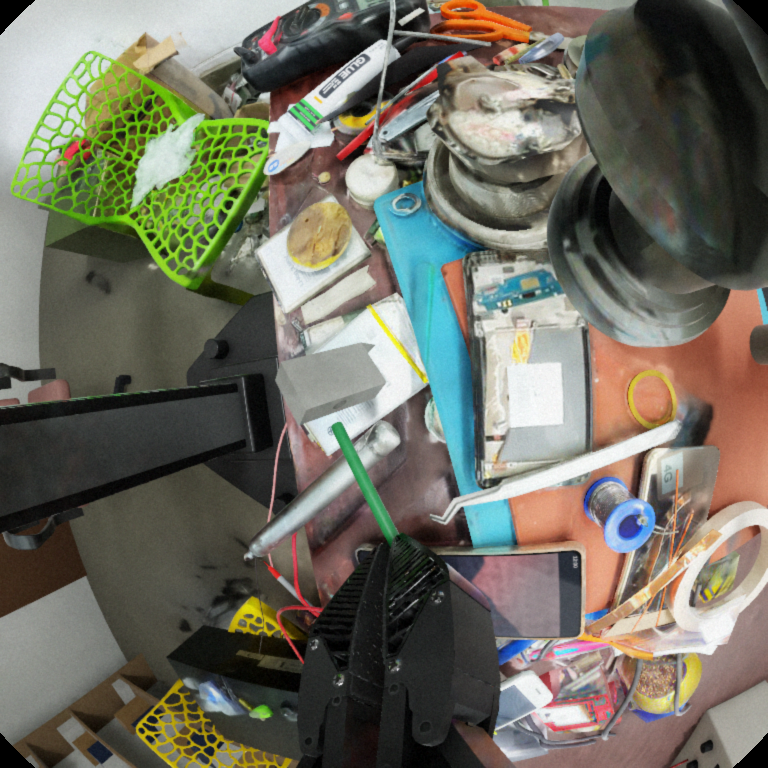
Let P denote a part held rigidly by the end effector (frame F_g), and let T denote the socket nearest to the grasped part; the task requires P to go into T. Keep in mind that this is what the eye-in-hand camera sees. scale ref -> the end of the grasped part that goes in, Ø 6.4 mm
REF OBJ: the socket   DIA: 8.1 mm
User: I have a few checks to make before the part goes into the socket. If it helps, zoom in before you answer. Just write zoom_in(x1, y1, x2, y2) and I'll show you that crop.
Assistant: zoom_in(290, 370, 390, 470)
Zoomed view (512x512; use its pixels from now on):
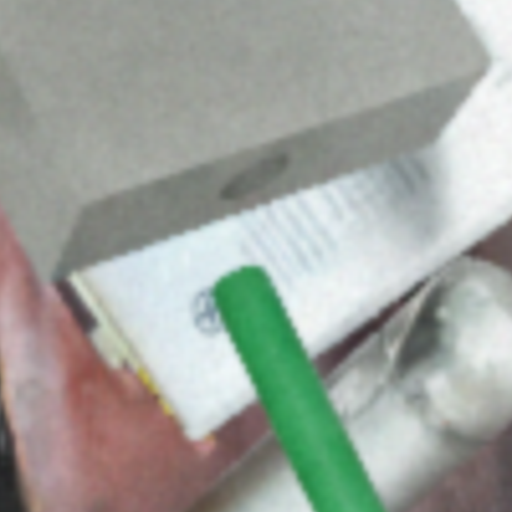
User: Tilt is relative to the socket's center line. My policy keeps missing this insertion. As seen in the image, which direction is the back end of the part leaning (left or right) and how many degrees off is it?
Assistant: Left, 4 degrees
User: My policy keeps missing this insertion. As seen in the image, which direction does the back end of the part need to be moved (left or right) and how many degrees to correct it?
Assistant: Right, 4 degrees
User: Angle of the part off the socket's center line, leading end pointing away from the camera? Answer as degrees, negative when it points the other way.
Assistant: 10
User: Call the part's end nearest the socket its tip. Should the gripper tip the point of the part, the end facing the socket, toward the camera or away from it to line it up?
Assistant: Toward the camera
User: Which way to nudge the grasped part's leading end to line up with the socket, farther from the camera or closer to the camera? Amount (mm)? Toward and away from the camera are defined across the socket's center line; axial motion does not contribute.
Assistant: 2.5 mm farther
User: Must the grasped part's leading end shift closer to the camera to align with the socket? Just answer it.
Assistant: No
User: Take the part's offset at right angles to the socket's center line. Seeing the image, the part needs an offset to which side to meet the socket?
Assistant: The right
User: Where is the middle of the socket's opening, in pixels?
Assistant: (255, 177)
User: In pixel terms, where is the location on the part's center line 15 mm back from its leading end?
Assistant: (297, 403)
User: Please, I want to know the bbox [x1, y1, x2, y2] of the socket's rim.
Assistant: [221, 155, 289, 200]
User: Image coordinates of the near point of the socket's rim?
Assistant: (249, 166)
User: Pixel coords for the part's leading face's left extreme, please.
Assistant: (209, 294)
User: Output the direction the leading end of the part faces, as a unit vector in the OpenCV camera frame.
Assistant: [-0.45, -0.76, 0.47]
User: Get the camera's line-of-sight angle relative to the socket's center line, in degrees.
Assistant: 71
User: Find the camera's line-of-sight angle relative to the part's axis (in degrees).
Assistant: 64
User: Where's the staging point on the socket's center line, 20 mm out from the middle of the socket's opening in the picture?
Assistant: (350, 338)
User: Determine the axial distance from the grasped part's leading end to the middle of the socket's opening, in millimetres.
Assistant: 9.4
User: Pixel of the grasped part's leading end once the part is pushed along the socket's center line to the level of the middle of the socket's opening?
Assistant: (193, 204)
